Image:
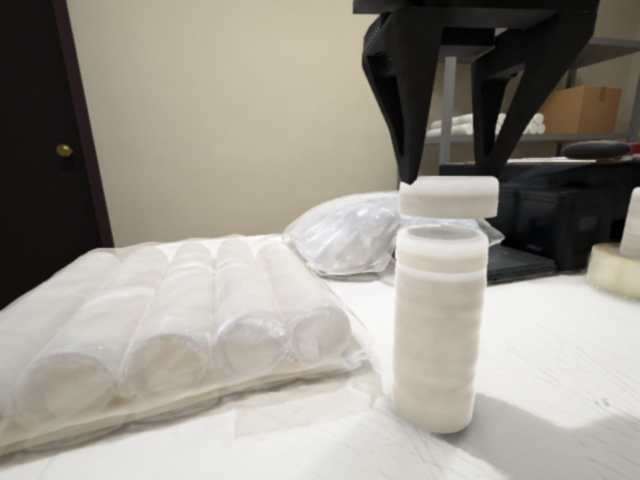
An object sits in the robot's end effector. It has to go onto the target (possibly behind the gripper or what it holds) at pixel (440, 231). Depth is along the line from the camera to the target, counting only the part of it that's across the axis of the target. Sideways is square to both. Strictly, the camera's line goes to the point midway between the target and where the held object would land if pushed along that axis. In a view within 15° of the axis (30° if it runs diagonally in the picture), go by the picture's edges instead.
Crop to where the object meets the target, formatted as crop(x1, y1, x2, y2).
crop(330, 70, 520, 260)
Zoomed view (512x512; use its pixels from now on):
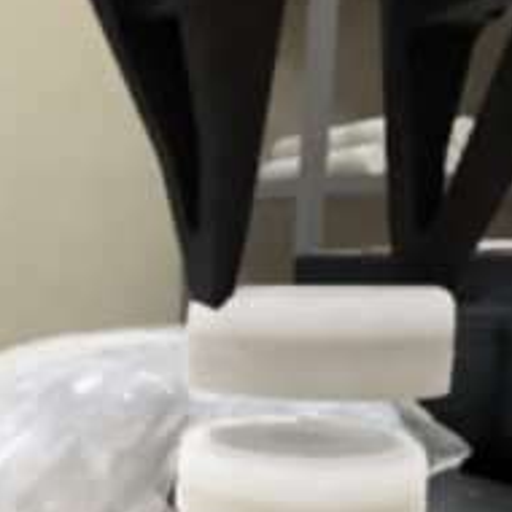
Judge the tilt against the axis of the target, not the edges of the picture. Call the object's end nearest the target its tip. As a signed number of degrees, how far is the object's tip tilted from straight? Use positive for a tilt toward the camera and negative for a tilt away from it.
+3°
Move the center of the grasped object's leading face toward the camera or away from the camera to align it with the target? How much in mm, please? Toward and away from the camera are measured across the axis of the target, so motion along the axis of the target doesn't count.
Hard to tell from this view: probably between 5.0 mm toward and 8.0 mm away. I'd look again from closer, or from another side.
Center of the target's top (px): [298, 435]
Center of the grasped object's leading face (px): [309, 384]
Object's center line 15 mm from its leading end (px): [314, 315]
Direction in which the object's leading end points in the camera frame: [0.01, 0.98, 0.20]
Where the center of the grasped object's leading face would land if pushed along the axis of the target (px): [305, 439]
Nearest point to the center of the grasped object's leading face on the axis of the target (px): [302, 381]
